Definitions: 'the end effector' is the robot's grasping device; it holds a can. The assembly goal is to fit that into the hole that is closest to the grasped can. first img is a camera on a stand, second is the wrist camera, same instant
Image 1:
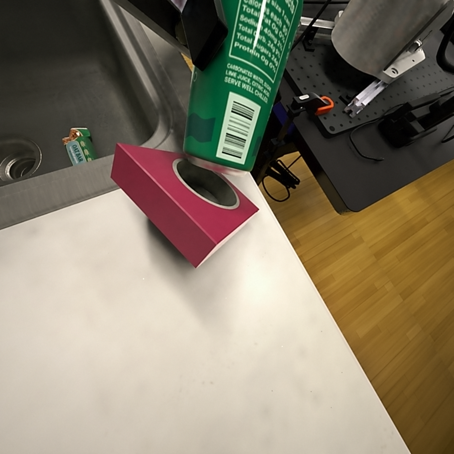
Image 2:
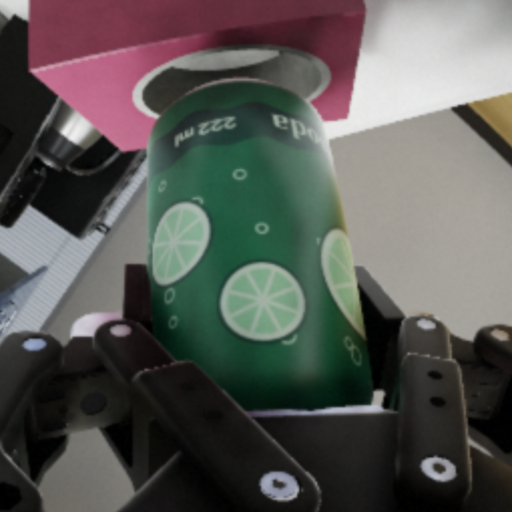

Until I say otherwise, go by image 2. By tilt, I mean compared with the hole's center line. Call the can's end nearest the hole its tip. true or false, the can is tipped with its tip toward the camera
false

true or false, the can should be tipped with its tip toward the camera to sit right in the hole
true
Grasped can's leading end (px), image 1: (216,168)
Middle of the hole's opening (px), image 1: (209,182)
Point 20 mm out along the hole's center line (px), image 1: (221,163)
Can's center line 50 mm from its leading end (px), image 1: (232,96)
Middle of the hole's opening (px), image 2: (232,90)
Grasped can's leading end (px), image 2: (235,129)
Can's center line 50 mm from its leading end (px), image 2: (249,261)
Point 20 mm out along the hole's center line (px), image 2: (239,146)
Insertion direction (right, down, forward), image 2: [-0.09, -0.99, 0.11]
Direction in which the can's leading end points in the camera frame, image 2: [-0.01, -0.88, 0.48]
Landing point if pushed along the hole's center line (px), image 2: (230,90)
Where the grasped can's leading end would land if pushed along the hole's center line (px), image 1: (208,182)
